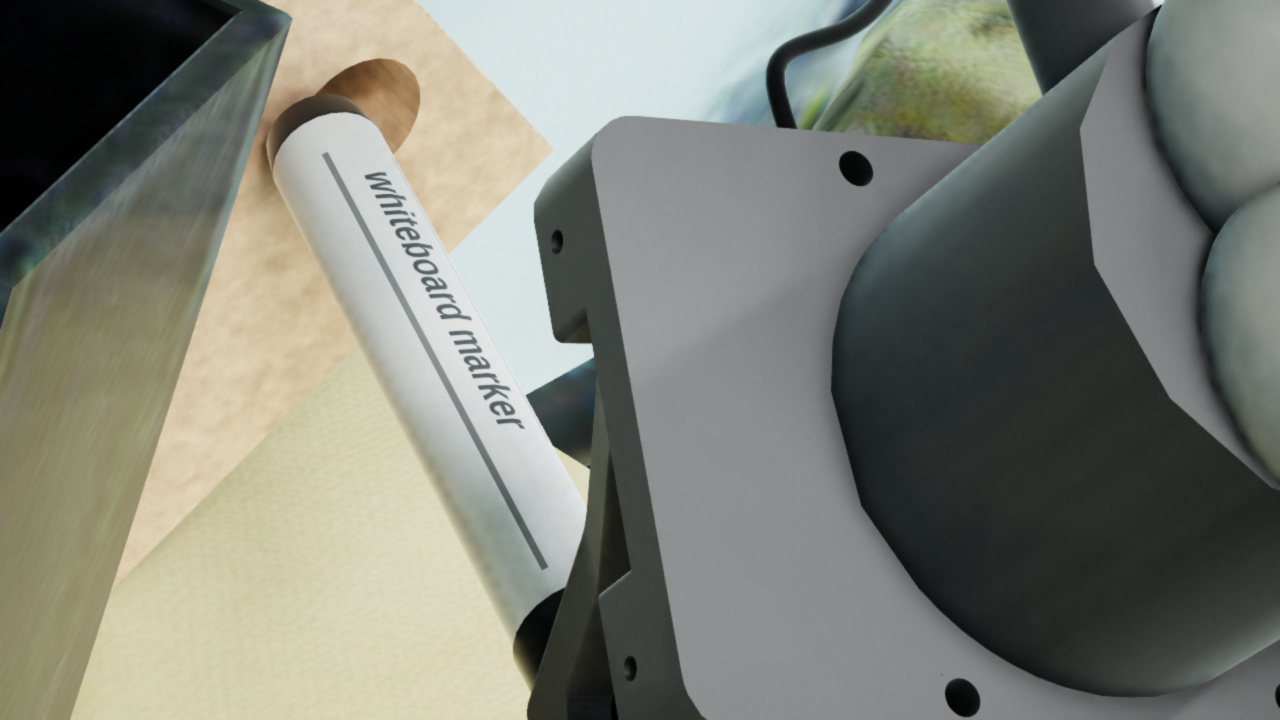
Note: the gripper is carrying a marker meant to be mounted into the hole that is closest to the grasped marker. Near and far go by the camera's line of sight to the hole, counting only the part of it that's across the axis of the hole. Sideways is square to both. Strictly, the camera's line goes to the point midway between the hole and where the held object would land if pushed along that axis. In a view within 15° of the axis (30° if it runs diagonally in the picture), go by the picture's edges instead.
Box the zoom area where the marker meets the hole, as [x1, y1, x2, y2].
[80, 0, 660, 580]
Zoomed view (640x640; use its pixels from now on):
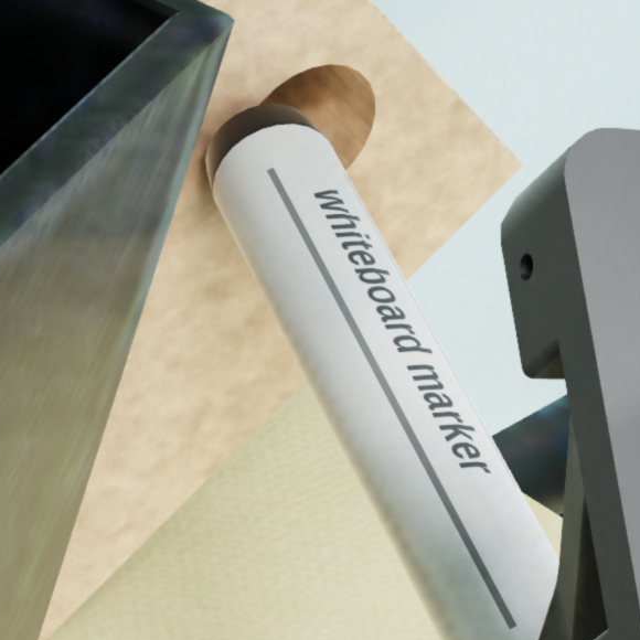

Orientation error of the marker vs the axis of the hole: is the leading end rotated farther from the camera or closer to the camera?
Farther

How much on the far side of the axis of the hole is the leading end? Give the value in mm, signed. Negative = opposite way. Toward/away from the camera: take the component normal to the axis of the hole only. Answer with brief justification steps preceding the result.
Leading end at (258, 145), hole at (306, 134)
Gap along the axis ≈ 3.0 mm
Pushed straight in, it lands at (246, 133)
Its miss has a component of 43.3 px closer to the camera
Scale that way ≈ 5.25 px/mm
Offset = 43.3 / 5.25 = 8.2 mm
Final answer: -8.2

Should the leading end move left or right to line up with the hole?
Right
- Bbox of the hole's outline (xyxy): [236, 64, 375, 202]
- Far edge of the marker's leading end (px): (288, 178)
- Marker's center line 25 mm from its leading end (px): (322, 266)
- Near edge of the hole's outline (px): (268, 94)
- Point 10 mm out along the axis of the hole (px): (348, 176)
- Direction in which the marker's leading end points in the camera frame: [-0.36, -0.63, 0.69]
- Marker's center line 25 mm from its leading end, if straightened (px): (365, 255)
